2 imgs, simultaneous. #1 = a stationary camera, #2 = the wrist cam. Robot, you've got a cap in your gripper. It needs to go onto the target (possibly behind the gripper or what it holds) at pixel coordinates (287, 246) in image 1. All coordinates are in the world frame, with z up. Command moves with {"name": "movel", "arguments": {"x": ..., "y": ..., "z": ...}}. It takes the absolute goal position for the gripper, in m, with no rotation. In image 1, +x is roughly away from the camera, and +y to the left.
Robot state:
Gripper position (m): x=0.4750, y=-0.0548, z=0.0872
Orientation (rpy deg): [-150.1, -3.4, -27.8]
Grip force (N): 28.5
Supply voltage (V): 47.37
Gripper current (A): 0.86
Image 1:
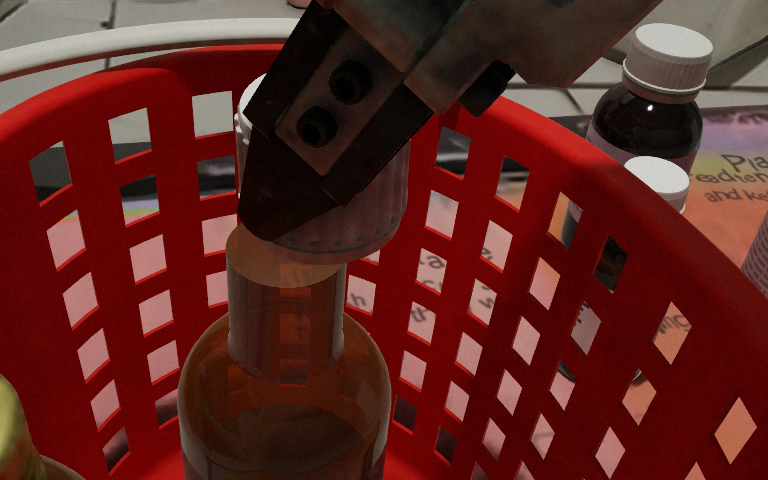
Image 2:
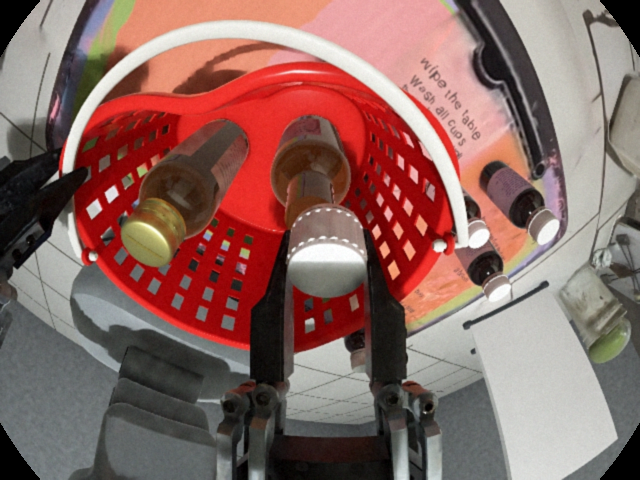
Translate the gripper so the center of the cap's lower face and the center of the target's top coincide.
{"name": "movel", "arguments": {"x": 0.4705, "y": -0.0481, "z": 0.0816}}
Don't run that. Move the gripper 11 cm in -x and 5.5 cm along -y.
{"name": "movel", "arguments": {"x": 0.3650, "y": -0.1098, "z": 0.0872}}
